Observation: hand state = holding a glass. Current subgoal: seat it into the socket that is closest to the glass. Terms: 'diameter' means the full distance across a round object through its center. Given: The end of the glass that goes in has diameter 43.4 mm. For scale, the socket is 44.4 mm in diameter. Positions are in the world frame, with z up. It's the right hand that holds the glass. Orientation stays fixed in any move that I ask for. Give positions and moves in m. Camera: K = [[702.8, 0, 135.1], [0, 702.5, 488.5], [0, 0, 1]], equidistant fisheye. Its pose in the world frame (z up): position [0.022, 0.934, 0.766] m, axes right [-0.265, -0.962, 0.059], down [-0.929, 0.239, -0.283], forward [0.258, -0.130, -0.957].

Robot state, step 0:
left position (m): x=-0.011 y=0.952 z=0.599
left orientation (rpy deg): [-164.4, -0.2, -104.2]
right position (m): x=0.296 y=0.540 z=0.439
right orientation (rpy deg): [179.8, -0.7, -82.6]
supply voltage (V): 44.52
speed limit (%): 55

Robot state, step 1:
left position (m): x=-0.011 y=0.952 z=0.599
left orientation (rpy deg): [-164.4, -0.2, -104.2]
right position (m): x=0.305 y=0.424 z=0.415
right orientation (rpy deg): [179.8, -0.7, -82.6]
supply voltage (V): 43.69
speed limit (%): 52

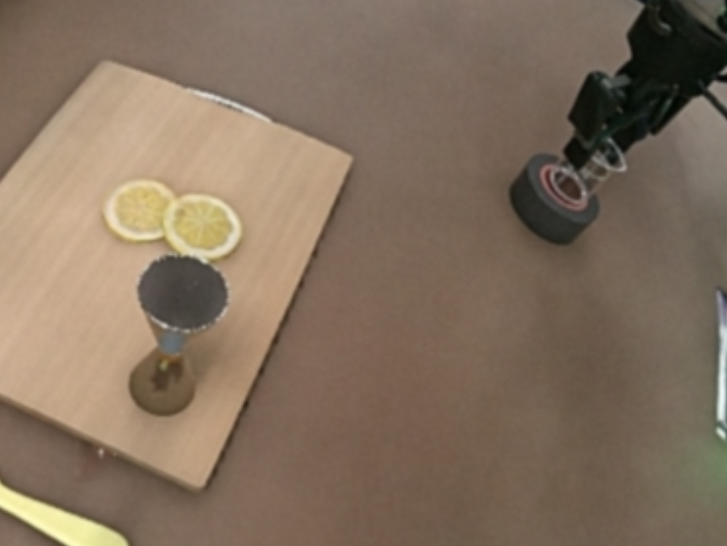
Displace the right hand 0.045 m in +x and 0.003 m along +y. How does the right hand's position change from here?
x=0.045 y=0.003 z=0.000

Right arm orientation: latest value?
[179.8, -0.7, -82.6]
